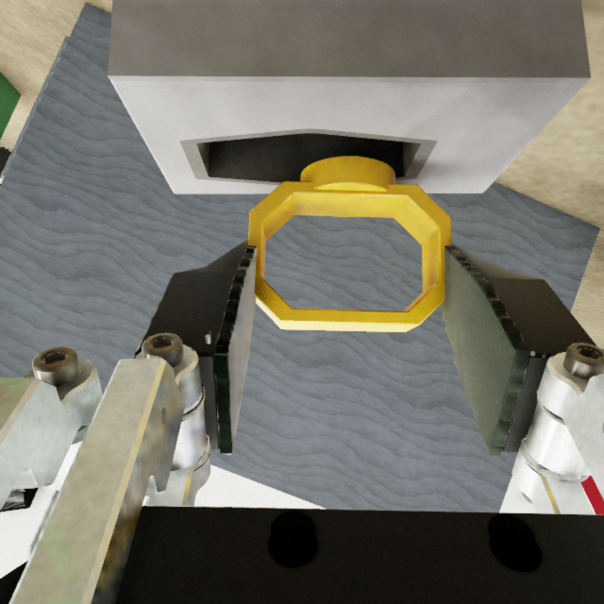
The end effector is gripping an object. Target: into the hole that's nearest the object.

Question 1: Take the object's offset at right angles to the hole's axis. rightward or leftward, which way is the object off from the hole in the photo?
rightward

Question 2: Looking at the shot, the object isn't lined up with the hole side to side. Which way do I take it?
Left

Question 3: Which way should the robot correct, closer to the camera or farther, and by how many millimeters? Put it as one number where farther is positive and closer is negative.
-6.1 mm

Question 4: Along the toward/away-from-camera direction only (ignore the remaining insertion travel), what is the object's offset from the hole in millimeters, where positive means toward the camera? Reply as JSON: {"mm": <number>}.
{"mm": -6.1}

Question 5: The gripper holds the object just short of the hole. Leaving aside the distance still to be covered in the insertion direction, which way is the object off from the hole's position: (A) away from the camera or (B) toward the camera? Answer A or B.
A

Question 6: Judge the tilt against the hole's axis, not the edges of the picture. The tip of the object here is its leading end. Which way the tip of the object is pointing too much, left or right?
It points too much to the right.

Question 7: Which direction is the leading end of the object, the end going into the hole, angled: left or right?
right
